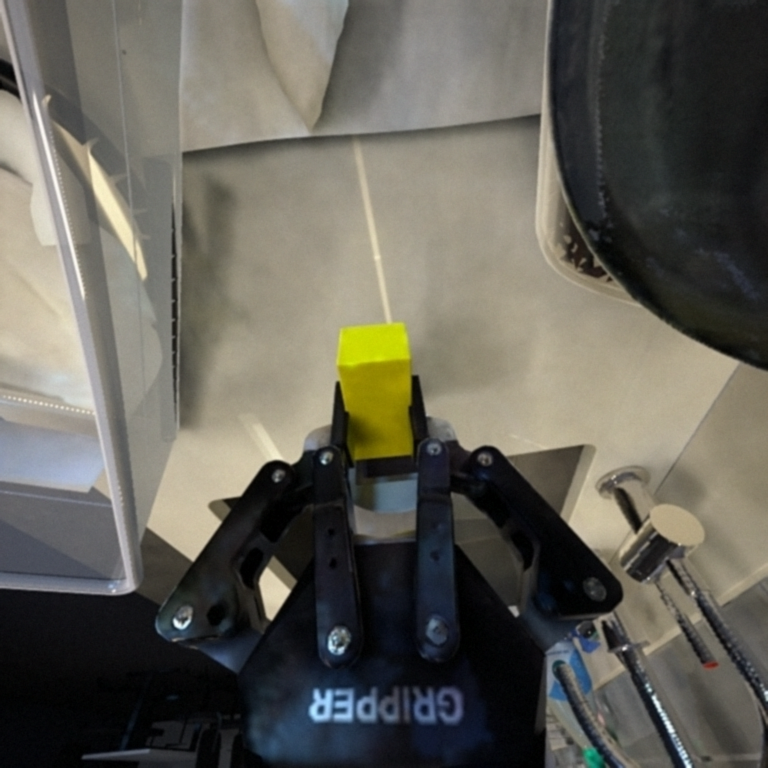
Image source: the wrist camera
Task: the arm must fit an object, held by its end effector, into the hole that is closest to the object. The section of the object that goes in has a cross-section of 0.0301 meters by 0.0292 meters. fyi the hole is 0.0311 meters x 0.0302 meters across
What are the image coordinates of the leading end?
(382, 436)
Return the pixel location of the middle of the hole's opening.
(390, 451)
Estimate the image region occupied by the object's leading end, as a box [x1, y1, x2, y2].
[354, 415, 412, 460]
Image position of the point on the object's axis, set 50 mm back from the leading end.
(374, 361)
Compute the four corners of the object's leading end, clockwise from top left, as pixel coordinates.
(355, 419), (406, 415), (412, 455), (354, 460)
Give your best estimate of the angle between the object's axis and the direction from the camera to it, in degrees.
41 degrees
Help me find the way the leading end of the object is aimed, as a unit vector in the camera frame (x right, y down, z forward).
[0.07, 0.77, 0.64]
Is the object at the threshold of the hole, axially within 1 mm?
no
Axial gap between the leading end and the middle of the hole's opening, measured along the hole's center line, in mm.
6 mm
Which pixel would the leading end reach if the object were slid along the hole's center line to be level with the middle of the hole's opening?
(383, 444)
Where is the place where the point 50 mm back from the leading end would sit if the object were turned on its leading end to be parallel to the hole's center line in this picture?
(374, 361)
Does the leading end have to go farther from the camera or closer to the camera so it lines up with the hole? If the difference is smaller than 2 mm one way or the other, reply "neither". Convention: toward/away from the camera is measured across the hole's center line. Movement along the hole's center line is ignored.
closer
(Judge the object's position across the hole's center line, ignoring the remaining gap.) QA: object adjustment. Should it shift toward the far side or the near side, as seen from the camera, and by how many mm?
Near side, 6 mm
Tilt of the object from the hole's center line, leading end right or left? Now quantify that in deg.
0 degrees
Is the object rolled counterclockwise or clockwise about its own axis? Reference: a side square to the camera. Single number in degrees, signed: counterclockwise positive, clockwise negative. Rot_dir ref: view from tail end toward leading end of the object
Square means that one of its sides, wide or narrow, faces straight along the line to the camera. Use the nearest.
-1
